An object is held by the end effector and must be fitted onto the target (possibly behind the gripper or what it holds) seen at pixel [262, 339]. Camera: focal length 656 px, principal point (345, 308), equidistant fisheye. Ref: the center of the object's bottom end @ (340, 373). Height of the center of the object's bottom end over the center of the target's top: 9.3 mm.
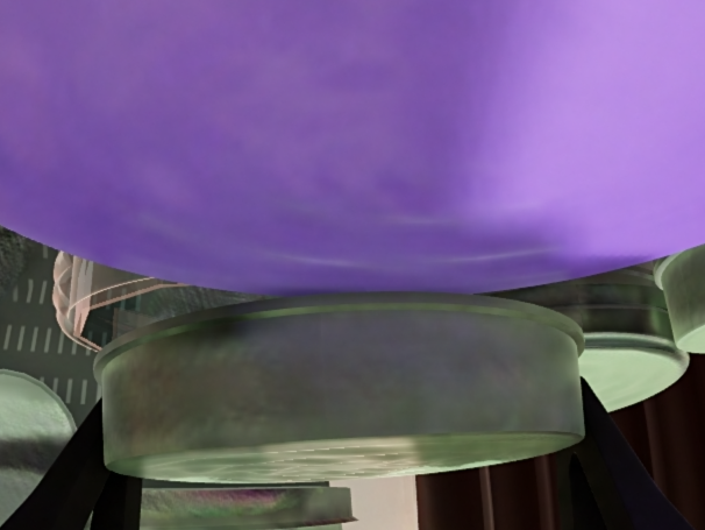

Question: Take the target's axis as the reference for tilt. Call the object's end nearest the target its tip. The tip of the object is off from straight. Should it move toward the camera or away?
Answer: toward
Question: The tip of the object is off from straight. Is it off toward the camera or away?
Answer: away
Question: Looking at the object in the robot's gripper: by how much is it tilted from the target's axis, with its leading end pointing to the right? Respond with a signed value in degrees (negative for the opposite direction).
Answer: -1
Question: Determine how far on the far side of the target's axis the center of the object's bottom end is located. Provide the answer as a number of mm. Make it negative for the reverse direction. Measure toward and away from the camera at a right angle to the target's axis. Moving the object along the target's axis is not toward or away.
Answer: -8
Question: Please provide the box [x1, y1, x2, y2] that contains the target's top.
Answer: [59, 271, 467, 376]
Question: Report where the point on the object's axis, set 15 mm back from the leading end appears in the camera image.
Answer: (344, 447)
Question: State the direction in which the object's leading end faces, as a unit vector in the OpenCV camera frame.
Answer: [-0.06, -0.95, 0.31]
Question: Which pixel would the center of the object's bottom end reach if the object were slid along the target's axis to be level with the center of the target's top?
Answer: (338, 328)
